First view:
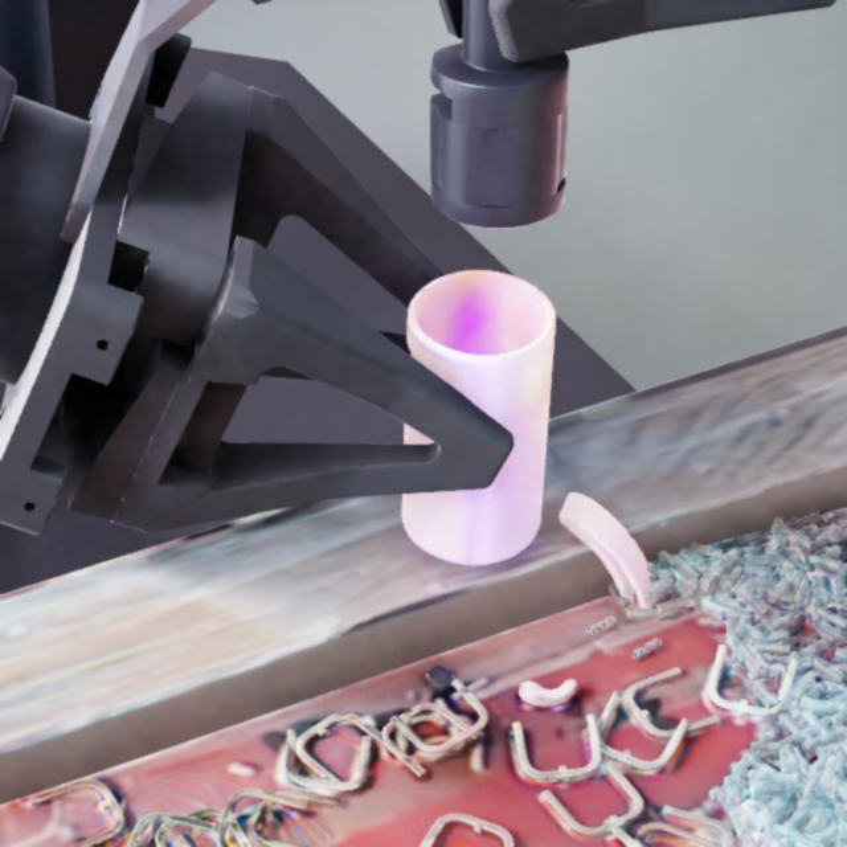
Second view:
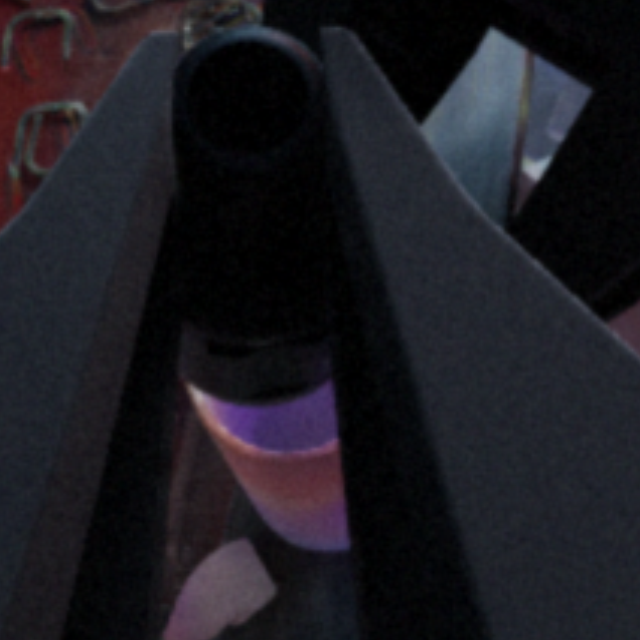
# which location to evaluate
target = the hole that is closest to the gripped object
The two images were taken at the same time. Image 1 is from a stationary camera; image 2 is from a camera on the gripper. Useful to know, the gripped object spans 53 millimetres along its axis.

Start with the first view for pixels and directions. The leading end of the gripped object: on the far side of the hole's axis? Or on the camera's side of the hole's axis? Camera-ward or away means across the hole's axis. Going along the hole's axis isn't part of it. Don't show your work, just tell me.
Far side

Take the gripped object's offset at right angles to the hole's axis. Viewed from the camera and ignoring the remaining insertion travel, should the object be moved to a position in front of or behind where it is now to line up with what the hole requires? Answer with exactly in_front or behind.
in_front

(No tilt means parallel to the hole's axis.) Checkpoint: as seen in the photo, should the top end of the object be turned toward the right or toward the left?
right

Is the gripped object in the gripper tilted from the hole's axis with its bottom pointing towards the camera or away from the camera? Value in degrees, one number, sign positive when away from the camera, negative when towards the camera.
-7.6

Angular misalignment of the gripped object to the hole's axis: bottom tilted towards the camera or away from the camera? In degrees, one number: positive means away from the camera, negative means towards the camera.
-7.6
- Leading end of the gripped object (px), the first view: (497, 199)
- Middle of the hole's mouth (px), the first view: (482, 313)
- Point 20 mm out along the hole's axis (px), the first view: (485, 235)
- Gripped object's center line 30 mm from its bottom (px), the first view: (499, 63)
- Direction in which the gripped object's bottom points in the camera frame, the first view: [0.00, 0.85, 0.53]
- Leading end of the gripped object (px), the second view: (258, 286)
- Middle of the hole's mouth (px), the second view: (289, 343)
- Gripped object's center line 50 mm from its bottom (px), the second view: (248, 110)
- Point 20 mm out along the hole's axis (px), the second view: (271, 292)
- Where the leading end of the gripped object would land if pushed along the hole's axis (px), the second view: (286, 361)
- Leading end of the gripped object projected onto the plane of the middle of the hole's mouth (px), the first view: (491, 310)
